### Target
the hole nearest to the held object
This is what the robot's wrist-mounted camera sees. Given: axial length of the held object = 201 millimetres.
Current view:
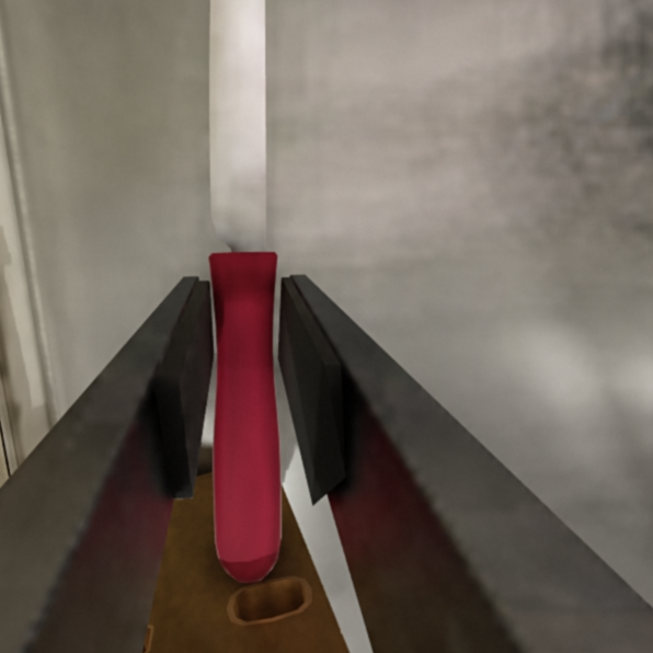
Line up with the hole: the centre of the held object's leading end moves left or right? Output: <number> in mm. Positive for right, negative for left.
+4.6
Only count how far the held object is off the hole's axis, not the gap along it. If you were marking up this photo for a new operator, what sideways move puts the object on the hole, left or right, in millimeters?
Right, 4.6 mm
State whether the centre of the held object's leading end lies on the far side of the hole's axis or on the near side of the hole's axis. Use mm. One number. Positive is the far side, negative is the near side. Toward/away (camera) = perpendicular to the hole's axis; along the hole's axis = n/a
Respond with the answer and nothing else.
+5.0
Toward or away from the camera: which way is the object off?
Away from the camera
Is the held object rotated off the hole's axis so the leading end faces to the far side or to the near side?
far side
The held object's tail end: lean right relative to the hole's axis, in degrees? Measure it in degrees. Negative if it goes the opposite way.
+10
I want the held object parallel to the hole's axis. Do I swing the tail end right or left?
left
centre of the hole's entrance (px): (269, 599)
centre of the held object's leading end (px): (248, 575)
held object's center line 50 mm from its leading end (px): (247, 429)
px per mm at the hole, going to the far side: 3.8
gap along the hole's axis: 4.0 mm
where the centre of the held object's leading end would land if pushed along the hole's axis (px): (251, 587)
